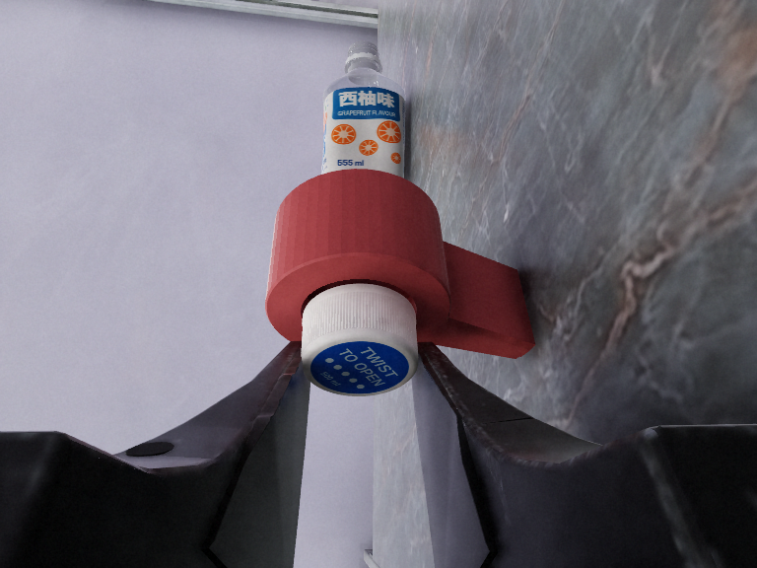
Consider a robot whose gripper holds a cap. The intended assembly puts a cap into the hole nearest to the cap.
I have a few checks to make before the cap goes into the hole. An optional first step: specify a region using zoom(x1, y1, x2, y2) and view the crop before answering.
zoom(250, 200, 450, 400)
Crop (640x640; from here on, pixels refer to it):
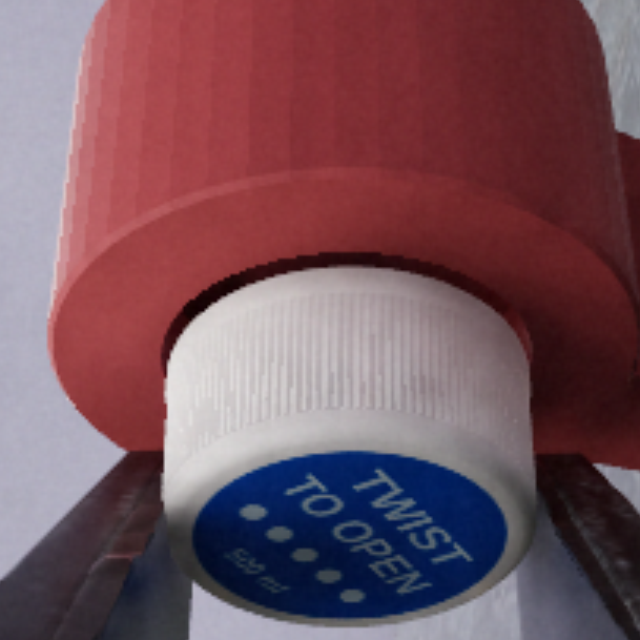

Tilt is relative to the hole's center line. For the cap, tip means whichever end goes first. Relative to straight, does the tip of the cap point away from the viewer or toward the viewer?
away
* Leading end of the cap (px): (348,383)
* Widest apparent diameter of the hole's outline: 370 px
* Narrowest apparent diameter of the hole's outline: 204 px
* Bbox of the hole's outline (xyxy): [161, 253, 531, 456]
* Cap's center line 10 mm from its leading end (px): (349,481)
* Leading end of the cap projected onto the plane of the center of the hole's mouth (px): (348,363)
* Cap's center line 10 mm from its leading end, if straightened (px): (350,486)
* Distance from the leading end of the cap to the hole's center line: 0.2 mm
